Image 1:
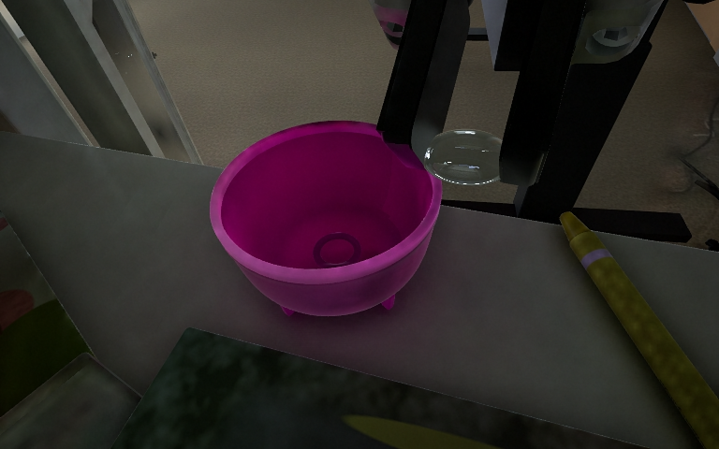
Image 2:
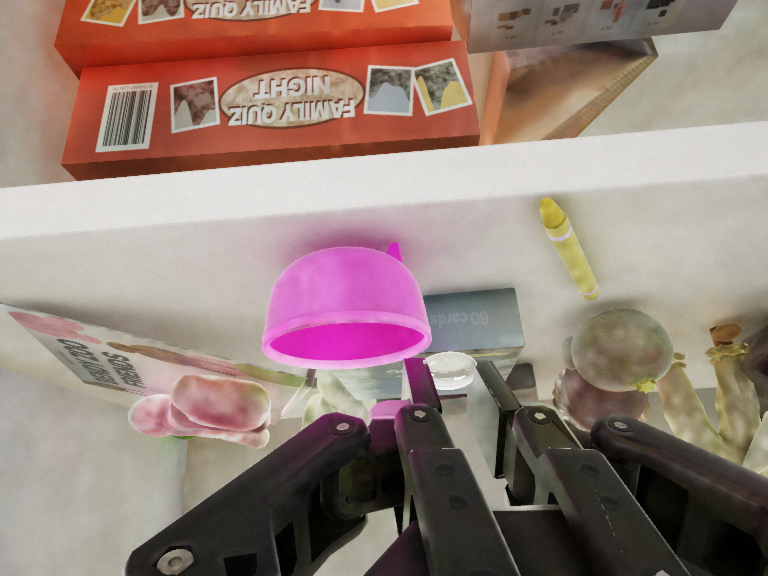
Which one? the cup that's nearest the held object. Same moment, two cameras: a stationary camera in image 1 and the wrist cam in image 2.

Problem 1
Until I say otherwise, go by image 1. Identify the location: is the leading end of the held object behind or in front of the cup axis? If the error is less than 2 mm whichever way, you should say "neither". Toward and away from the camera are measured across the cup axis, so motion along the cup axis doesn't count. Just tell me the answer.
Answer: In front
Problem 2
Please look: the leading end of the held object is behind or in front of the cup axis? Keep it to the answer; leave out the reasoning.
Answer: In front
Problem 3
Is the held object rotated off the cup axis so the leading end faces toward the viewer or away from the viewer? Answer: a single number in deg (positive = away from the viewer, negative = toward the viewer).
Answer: -13
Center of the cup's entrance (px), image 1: [325, 182]
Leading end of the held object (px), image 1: [464, 170]
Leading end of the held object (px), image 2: [447, 362]
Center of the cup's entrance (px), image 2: [348, 348]
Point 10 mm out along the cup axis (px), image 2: [349, 376]
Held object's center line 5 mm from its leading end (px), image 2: [448, 375]
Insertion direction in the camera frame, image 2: [-0.06, -0.92, 0.39]
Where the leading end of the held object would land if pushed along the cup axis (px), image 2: [444, 338]
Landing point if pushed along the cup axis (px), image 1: [460, 197]
